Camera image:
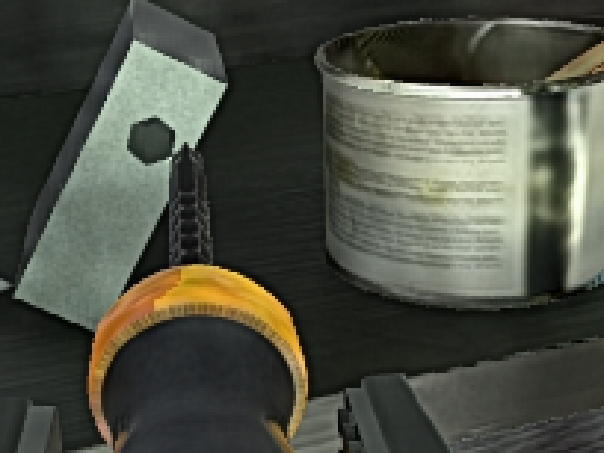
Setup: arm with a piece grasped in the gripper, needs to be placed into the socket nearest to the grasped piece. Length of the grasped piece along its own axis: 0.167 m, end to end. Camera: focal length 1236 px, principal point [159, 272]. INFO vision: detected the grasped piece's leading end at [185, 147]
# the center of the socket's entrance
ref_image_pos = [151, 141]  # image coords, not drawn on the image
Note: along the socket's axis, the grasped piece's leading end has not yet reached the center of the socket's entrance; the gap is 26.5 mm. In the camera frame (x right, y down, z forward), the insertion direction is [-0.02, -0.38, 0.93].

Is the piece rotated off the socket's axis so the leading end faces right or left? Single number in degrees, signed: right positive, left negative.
+1
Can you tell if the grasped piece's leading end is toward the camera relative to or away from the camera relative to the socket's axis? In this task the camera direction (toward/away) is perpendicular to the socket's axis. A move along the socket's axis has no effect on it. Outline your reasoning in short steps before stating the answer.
Leading end at [185, 147], socket at [151, 141]
Gap along the axis ≈ 26.5 mm
Pushed straight in, it lands at [180, 108]
Its miss has a component of 29.8 px toward the camera
Scale that way ≈ 4.97 px/mm
Offset = 29.8 / 4.97 = 6.0 mm
=> toward
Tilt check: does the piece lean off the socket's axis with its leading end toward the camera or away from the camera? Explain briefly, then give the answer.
If it were straight, the piece would be seen about 17° from end-on
It's seen about 21° from end-on
Its tail end leans 21 - 17 = 4° away from the camera, so its leading end points toward the camera
=> toward
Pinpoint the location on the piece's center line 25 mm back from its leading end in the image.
[188, 206]
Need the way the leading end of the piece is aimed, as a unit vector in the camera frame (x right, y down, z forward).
[0.00, -0.46, 0.89]
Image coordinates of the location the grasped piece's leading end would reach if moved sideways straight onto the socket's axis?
[153, 183]
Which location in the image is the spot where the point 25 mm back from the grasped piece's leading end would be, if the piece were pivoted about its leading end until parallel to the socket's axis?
[191, 193]
